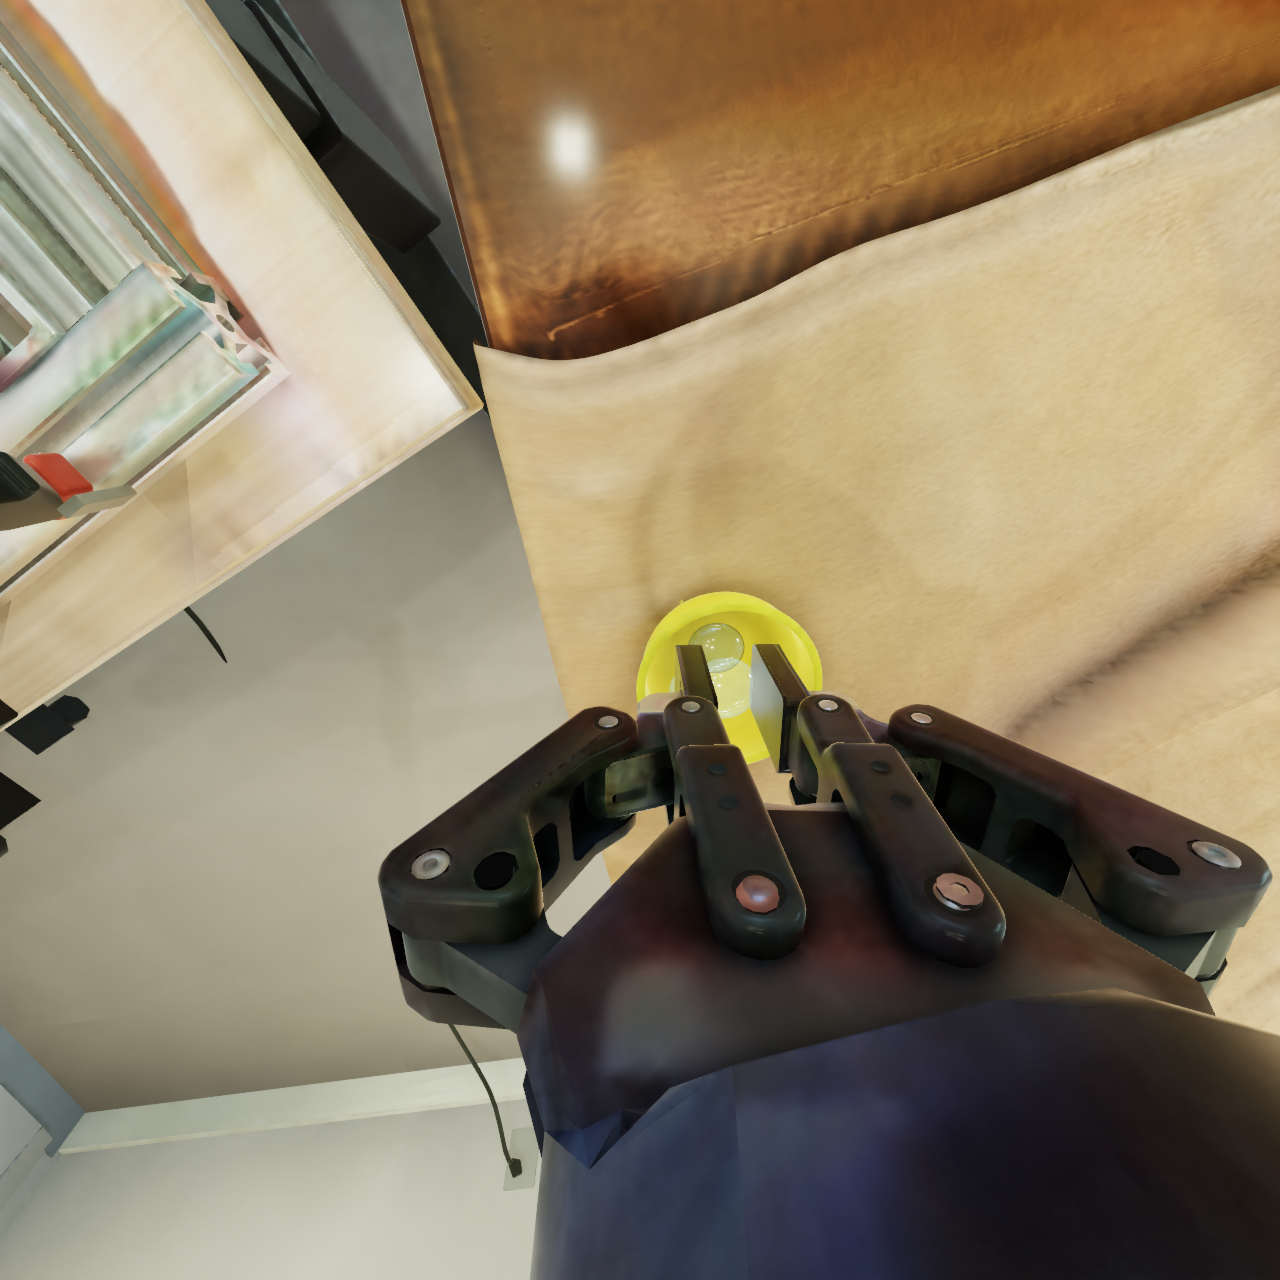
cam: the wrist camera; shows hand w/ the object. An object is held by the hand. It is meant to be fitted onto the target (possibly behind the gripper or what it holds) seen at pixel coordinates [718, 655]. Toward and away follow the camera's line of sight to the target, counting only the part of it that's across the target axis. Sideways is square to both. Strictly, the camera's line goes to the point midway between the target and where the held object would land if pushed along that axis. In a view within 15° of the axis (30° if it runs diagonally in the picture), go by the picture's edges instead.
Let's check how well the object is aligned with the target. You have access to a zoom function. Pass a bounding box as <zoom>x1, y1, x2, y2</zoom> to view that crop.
<zoom>650, 630, 780, 760</zoom>
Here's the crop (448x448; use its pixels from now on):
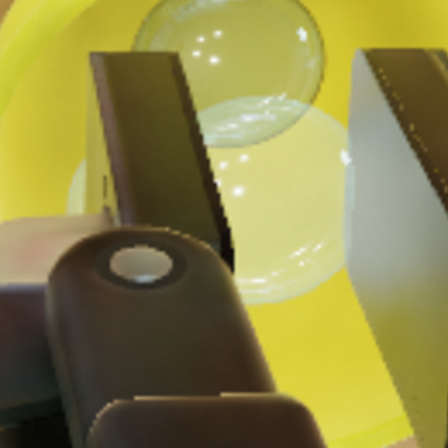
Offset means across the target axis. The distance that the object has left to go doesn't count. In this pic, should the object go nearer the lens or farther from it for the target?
Farther
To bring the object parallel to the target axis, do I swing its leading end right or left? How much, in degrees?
0°
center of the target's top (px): (236, 87)
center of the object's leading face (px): (251, 188)
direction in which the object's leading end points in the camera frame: [-0.03, -0.40, 0.92]
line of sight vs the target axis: 27°
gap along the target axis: 26 mm
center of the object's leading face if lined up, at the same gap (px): (279, 207)
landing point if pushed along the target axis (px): (211, 70)
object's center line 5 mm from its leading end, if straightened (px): (261, 214)
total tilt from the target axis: 0°
